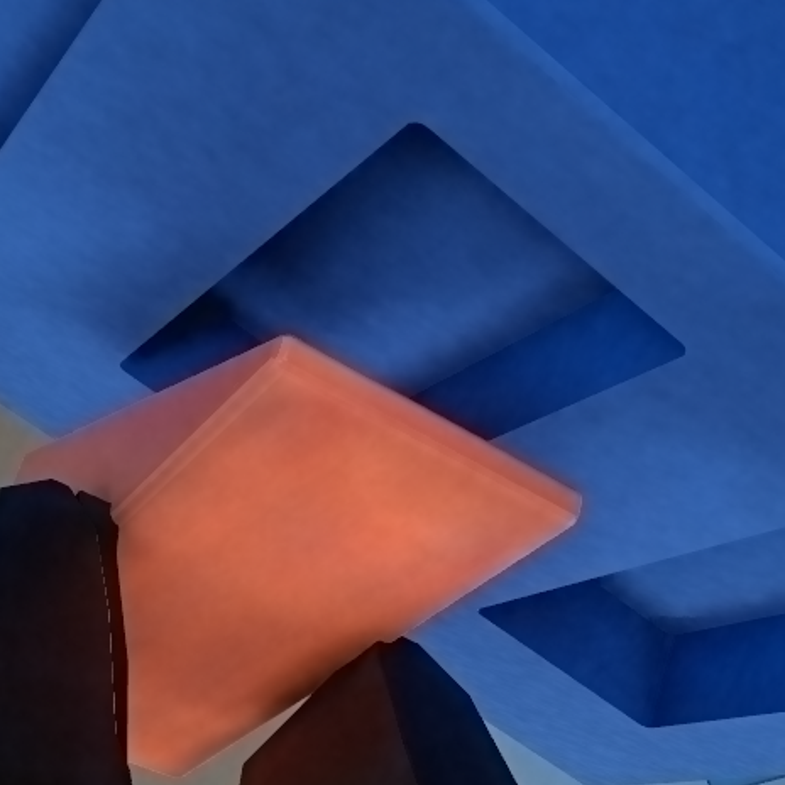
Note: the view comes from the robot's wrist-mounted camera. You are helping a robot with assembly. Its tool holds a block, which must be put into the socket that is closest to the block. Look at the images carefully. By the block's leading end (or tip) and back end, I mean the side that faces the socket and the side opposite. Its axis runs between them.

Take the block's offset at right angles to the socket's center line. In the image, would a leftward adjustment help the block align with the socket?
No

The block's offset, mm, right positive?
-3.9 mm

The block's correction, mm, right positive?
3.9 mm

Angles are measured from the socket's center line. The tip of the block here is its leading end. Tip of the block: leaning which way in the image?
Left

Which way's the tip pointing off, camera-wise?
Toward the camera.

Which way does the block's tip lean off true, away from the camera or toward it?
Toward
